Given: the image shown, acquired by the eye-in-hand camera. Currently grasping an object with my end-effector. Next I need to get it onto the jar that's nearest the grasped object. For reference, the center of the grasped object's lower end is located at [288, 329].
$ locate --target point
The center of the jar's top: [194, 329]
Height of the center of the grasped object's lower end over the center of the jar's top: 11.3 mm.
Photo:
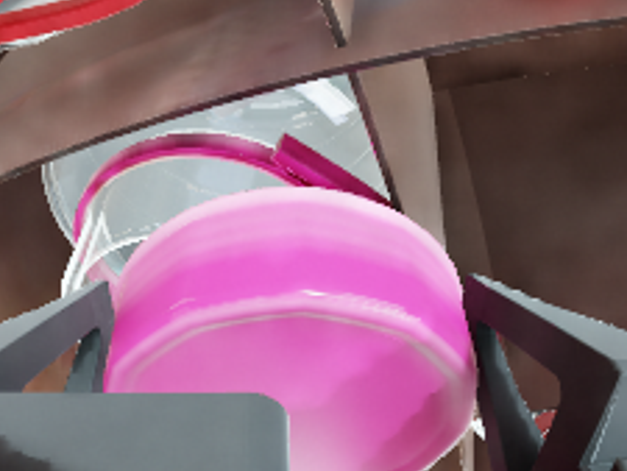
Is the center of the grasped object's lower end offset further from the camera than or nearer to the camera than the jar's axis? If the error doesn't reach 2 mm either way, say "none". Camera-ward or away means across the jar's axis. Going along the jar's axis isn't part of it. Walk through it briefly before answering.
Leading end at [288, 329], jar at [194, 329]
Gap along the axis ≈ 11.3 mm
Pushed straight on, it lands at [290, 301]
Its miss has a component of 41.1 px nearer to the camera
Scale that way ≈ 1.76 px/mm
Offset = 41.1 / 1.76 = 23.4 mm
So: Nearer
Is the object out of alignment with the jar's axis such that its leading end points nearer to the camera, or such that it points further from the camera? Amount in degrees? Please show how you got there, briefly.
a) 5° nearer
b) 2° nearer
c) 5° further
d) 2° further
If it were straight, the object would be seen about 54° from end-on
It's seen about 49° from end-on
Its rear end leans 54 - 49 = 5° nearer to the camera, so its leading end points further from the camera
So: c
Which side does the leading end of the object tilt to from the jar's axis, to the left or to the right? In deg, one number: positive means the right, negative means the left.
-4
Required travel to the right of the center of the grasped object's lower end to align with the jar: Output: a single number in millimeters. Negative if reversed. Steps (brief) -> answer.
Leading end at [288, 329], jar at [194, 329]
Gap along the axis ≈ 11.3 mm
Pushed straight on, it lands at [290, 301]
Its miss has a component of 91.7 px to the right
Scale that way ≈ 2.95 px/mm
Offset = 91.7 / 2.95 = 31.1 mm
So: -31.1
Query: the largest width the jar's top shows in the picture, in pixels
275 px
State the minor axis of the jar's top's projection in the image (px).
162 px
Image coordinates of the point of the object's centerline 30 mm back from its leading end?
[290, 409]
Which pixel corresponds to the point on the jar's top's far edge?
[192, 396]
